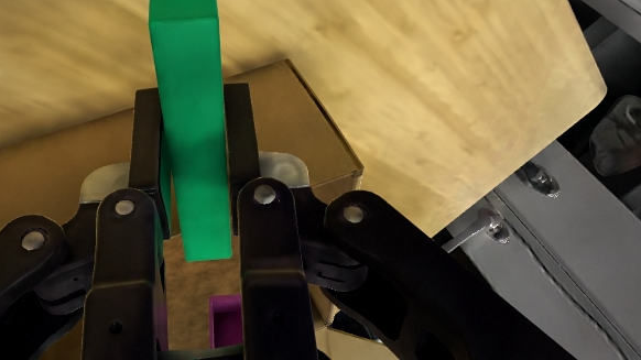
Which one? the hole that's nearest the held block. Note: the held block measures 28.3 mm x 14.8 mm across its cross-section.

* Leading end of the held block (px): [206, 224]
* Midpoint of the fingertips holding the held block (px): [195, 111]
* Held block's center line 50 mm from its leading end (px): [195, 115]
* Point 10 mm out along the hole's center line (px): [229, 321]
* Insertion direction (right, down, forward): [0.02, 0.68, 0.73]
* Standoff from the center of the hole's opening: 91.3 mm
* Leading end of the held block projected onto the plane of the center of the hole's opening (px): [218, 336]
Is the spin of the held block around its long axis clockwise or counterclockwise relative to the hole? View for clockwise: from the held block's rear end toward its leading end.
Counterclockwise
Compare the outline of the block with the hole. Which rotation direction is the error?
Counterclockwise
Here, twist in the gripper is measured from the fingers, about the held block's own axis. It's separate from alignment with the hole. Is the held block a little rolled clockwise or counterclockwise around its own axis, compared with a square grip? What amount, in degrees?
Counterclockwise, 1 deg
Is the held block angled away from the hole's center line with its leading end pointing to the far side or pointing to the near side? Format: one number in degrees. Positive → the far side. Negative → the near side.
-3
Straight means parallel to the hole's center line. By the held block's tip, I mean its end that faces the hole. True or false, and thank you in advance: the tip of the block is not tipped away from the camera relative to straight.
True
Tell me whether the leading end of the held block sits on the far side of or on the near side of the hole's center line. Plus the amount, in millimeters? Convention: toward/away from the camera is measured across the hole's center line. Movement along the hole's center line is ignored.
Near side, 2.0 mm
